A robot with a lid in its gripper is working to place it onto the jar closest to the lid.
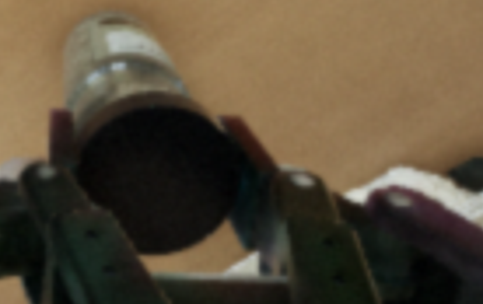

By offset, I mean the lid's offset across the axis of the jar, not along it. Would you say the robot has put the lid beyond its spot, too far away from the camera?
Yes

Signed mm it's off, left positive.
-2.4 mm
